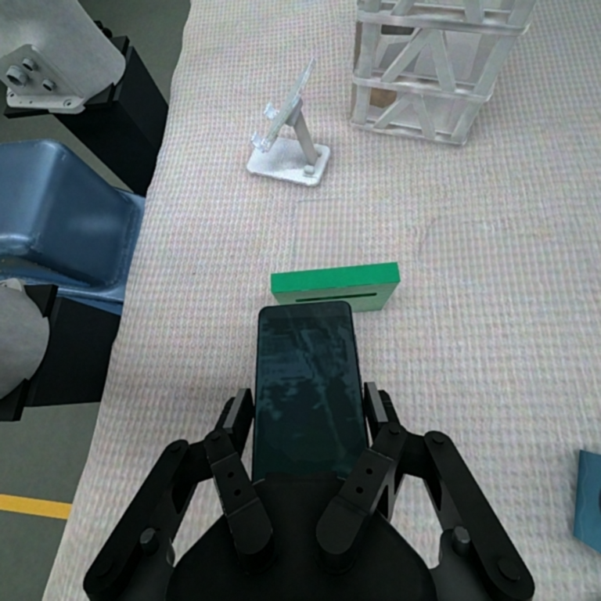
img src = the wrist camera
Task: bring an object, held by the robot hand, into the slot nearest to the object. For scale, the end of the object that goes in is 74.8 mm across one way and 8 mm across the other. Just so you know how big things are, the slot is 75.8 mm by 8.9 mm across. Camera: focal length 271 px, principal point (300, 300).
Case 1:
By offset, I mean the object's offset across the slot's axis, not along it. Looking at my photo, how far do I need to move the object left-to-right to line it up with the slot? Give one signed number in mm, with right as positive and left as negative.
+28 mm

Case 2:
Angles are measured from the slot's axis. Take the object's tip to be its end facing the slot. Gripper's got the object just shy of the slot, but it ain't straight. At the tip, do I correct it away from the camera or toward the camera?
Toward

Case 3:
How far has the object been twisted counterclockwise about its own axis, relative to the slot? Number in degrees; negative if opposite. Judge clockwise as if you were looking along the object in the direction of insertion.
-1

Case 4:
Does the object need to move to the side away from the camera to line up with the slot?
Yes

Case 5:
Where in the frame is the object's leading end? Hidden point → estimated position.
(304, 303)

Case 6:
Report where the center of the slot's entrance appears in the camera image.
(335, 297)

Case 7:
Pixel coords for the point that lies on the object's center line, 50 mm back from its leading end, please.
(306, 365)

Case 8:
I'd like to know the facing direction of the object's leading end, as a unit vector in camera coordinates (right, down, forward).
[-0.03, -0.89, 0.46]

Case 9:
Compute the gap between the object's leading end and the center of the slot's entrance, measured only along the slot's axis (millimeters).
14 mm
